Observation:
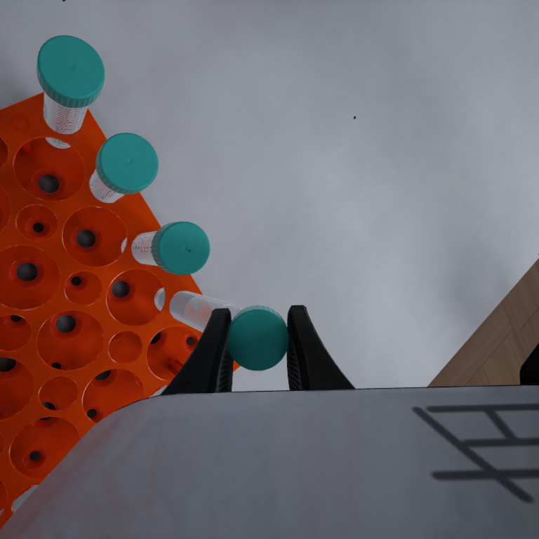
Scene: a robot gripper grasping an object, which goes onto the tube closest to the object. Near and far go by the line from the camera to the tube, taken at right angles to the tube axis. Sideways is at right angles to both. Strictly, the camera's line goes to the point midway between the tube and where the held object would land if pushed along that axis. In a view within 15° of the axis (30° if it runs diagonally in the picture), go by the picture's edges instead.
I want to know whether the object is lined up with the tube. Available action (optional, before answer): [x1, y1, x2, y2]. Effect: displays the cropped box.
[190, 270, 310, 390]
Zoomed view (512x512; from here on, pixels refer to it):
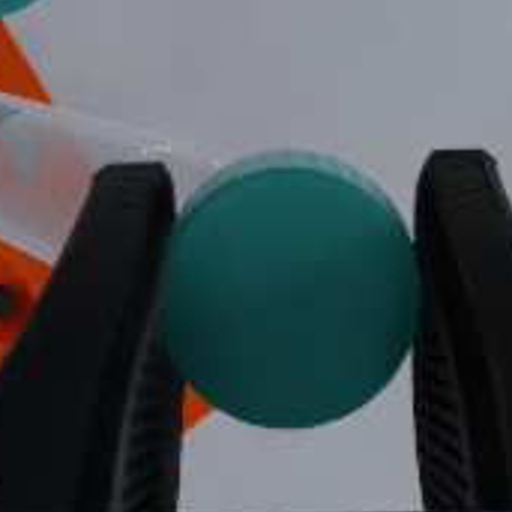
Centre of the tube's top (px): (164, 225)
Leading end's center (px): (289, 275)
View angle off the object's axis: 10°
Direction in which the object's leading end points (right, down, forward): [-0.02, -0.03, 1.00]
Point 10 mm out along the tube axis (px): (206, 242)
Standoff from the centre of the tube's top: 27.3 mm
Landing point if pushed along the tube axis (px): (164, 225)
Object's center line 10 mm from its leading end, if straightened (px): (345, 298)

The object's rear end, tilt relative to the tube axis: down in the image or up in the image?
Down

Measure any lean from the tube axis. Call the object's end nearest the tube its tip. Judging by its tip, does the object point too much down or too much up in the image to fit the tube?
up

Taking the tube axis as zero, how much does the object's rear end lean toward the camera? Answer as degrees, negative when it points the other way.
25

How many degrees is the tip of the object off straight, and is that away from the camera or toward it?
25°, away from the camera

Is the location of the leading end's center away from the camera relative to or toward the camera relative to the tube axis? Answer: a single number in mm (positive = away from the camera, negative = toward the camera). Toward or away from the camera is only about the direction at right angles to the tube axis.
-0.1
